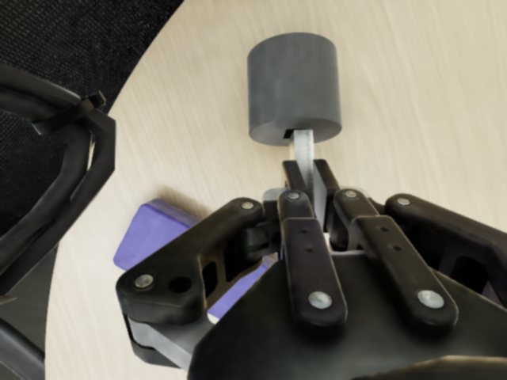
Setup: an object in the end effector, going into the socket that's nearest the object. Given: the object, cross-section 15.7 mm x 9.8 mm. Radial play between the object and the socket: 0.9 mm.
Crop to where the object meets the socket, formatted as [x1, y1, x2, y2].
[260, 90, 360, 190]
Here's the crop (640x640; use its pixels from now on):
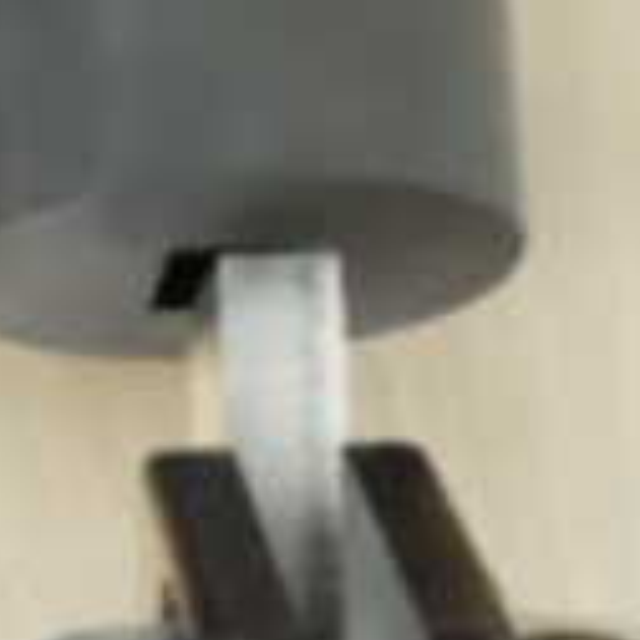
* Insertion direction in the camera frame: [-0.03, -0.99, 0.14]
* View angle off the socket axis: 72°
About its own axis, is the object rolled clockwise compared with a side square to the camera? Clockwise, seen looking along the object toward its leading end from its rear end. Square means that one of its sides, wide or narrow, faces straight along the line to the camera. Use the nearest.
Yes
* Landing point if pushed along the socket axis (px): (258, 248)
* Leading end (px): (260, 279)
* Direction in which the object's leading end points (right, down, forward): [-0.02, -0.99, 0.15]
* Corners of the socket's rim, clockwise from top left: (171, 248), (309, 246), (272, 308), (147, 311)
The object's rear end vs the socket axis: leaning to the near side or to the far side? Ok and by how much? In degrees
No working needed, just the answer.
0°
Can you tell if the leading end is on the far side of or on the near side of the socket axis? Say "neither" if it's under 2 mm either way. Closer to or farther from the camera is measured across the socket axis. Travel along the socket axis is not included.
Near side
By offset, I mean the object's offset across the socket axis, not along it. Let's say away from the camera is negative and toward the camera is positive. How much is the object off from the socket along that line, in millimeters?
+7.9 mm
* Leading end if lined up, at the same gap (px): (226, 309)
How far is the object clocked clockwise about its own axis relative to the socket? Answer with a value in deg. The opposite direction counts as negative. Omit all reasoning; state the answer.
+1
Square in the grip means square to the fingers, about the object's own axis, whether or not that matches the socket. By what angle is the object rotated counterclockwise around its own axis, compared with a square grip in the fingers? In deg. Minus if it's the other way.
-2
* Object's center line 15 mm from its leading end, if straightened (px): (269, 454)
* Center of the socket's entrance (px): (224, 280)
